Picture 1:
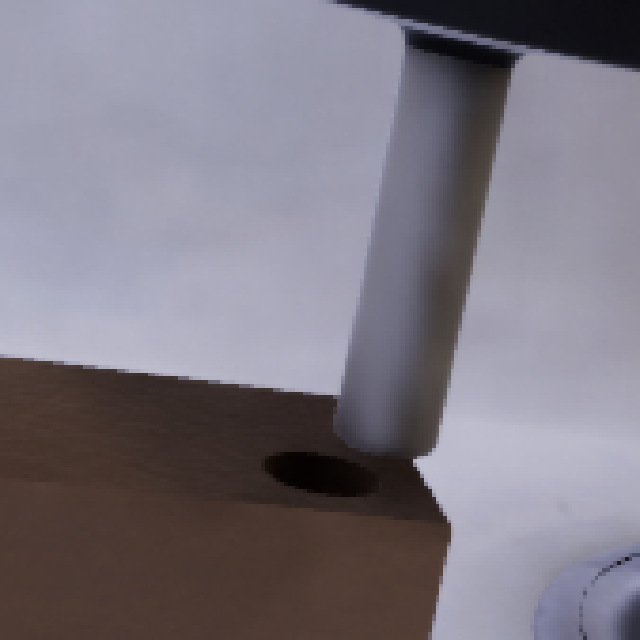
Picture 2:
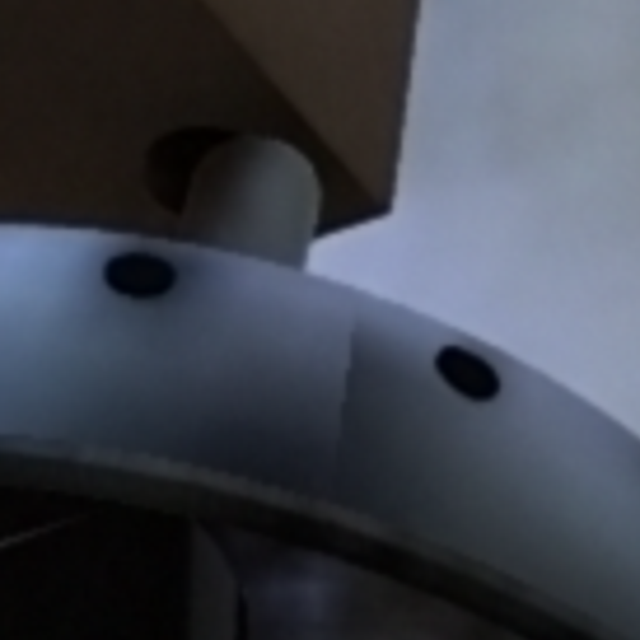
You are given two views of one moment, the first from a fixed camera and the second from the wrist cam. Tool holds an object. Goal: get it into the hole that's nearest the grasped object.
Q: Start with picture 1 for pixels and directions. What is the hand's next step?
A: Tilt the object's tail end 6° toward the camera, pivoting on its leading end. Move the object 4.0 mm left and 1.7 mm toward the camera. Then guide it straight in.
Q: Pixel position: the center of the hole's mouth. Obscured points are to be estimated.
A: (322, 473)
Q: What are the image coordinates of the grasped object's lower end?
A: (382, 450)
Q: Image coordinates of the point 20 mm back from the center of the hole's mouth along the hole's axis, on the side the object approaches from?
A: (369, 209)
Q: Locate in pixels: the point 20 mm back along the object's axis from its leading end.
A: (434, 183)
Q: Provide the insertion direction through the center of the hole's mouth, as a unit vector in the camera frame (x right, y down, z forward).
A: [-0.22, 0.89, 0.40]
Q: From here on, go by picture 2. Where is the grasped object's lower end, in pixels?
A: (259, 175)
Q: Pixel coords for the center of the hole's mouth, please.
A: (211, 176)
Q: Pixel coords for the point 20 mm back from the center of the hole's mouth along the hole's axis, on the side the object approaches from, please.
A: (164, 433)
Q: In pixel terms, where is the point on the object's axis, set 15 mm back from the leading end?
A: (219, 348)
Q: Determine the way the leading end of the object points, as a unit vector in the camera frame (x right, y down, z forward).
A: [0.16, -0.67, 0.73]
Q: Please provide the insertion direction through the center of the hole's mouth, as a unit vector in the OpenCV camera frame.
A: [0.13, -0.74, 0.66]
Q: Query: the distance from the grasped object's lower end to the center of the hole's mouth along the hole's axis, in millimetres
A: 2.1 mm
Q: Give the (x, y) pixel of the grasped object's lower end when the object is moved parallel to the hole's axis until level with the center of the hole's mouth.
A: (263, 149)
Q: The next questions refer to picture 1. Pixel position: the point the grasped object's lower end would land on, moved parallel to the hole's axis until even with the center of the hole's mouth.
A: (377, 476)
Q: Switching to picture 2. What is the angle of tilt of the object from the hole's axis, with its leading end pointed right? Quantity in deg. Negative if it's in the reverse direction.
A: 2
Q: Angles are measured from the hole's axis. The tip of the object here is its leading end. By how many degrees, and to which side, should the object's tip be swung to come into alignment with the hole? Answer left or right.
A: 2 degrees, left
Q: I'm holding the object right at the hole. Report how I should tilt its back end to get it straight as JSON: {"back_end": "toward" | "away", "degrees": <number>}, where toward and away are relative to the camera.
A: {"back_end": "away", "degrees": 6}
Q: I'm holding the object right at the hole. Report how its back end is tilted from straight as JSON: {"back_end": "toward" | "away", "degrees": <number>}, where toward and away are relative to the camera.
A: {"back_end": "toward", "degrees": 6}
